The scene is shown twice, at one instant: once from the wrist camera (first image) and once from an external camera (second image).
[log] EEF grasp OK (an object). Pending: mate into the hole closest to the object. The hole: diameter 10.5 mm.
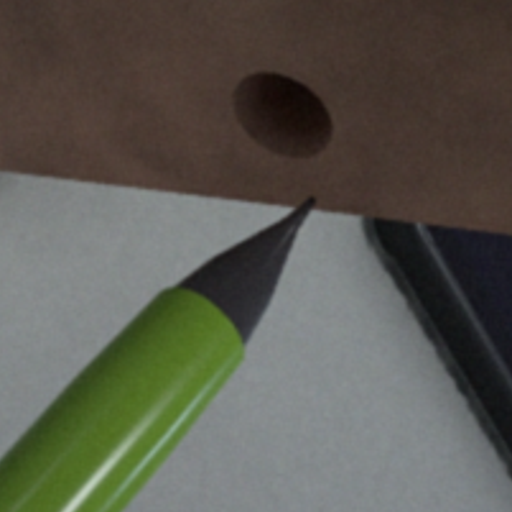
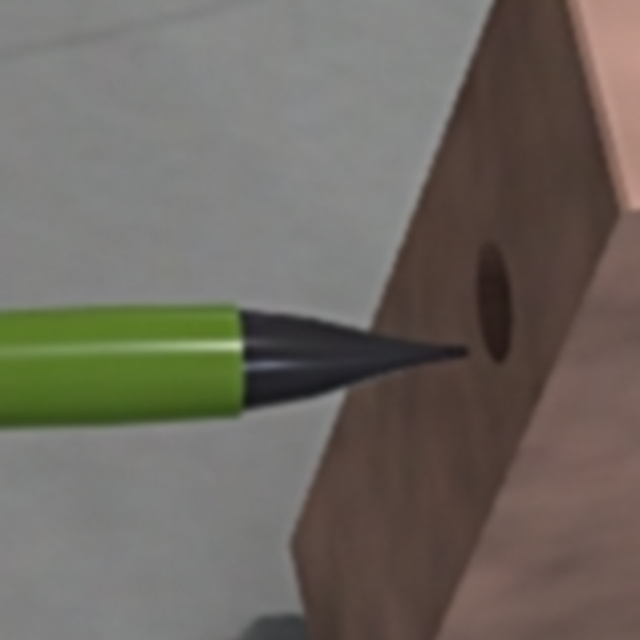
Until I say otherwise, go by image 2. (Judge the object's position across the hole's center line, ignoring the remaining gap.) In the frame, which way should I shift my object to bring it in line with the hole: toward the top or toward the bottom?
top
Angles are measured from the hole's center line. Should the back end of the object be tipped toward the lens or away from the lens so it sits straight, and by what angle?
Toward the lens, 7°
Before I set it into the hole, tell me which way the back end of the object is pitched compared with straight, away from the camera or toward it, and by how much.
Away from the camera by 7°
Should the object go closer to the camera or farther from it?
Farther
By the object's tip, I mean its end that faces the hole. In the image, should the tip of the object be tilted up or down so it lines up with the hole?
up
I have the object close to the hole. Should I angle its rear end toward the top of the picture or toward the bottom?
Bottom
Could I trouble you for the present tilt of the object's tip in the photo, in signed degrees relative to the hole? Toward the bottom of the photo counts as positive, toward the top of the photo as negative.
+3°
